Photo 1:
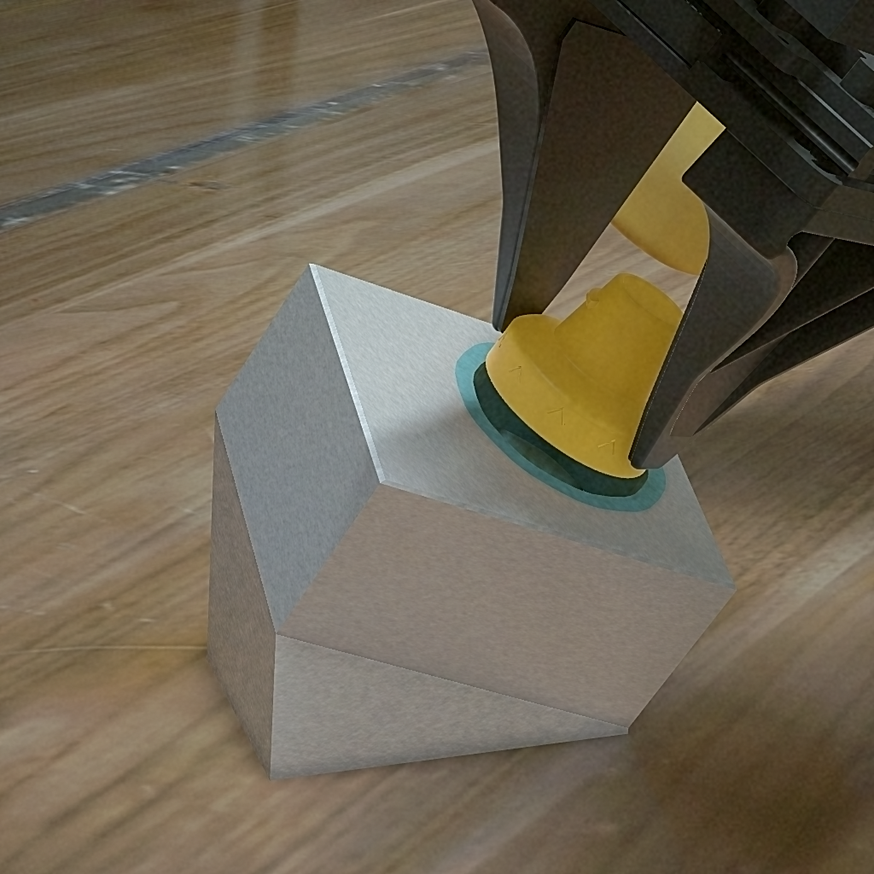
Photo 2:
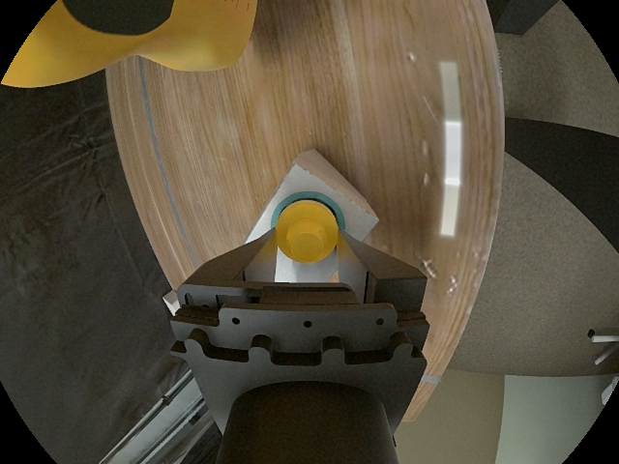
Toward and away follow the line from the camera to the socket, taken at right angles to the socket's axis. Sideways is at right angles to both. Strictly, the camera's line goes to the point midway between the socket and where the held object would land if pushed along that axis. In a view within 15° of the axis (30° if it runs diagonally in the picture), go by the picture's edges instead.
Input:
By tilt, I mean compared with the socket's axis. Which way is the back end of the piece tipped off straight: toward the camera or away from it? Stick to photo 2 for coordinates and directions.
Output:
The back end is tipped toward the camera.
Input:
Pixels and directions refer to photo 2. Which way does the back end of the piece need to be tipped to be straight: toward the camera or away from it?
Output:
The back end needs to be tipped away from the camera.
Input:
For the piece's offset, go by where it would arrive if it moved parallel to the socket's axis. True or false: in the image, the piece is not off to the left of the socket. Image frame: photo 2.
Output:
False
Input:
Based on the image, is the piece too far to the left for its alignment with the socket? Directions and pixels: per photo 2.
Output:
Yes
